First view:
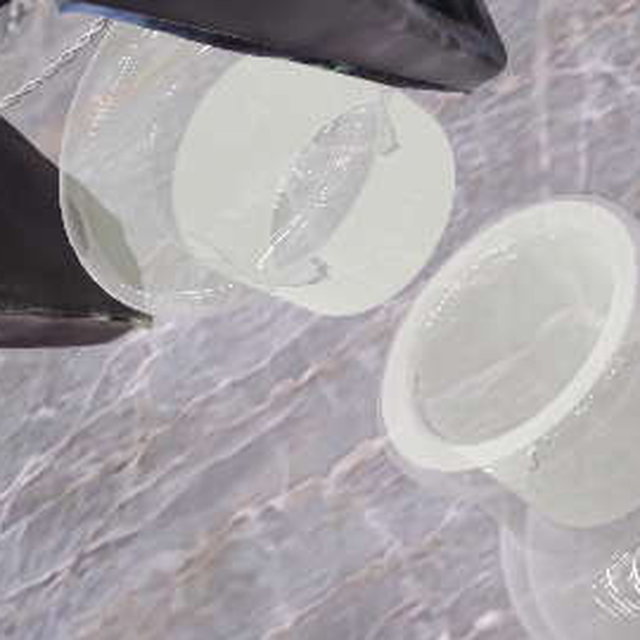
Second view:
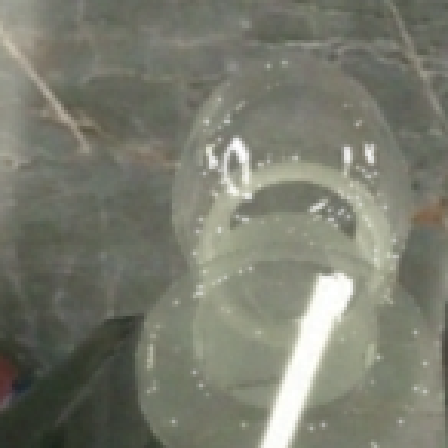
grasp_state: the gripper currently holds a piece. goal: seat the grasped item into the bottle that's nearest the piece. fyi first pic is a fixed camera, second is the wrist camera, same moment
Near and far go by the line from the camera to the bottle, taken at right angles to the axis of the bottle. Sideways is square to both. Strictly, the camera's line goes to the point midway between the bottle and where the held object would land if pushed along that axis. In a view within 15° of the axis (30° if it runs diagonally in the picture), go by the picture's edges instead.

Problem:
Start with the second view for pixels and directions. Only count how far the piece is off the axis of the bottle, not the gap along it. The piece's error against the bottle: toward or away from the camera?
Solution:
Toward

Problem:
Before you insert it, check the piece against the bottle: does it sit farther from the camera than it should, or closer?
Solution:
Closer

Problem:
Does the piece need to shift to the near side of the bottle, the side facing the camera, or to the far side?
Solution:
far

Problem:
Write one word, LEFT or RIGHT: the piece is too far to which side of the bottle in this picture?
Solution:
LEFT

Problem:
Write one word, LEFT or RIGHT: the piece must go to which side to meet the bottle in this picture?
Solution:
RIGHT

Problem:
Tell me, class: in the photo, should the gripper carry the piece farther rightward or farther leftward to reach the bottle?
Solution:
It should carry it farther rightward.

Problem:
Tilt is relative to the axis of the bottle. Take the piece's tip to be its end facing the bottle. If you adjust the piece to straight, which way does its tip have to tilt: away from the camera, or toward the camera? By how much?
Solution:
Away from the camera, 15 degrees
